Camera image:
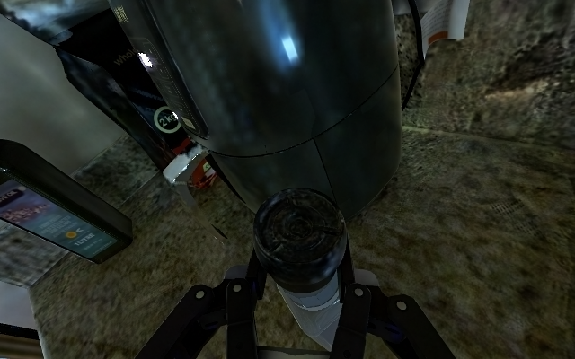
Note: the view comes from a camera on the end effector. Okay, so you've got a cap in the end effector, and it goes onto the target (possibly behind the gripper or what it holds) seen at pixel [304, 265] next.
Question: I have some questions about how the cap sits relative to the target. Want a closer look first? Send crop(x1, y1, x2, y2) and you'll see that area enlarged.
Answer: crop(240, 200, 370, 330)
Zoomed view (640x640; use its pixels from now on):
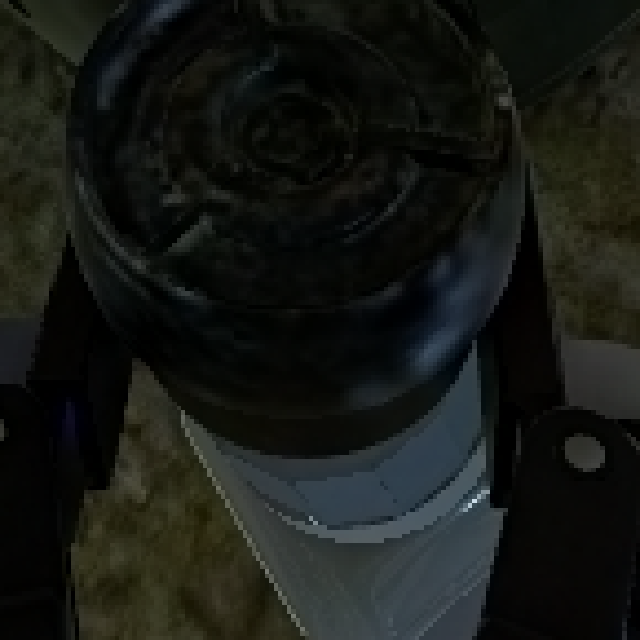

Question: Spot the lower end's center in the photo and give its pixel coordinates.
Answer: (304, 280)

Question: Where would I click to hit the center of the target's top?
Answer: (317, 321)

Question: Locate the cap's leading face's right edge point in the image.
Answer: (480, 275)

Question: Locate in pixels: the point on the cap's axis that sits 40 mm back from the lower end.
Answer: (290, 113)

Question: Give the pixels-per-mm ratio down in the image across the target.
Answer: 7.2

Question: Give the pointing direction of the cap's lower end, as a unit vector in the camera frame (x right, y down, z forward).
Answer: [0.08, 0.69, 0.72]

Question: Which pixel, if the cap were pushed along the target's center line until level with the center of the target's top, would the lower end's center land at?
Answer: (315, 297)

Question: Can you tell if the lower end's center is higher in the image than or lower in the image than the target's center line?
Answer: higher

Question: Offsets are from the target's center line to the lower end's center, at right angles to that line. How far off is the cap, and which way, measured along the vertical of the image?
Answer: 3.4 mm toward the top

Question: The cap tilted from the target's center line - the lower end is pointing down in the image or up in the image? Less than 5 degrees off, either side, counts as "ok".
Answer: ok
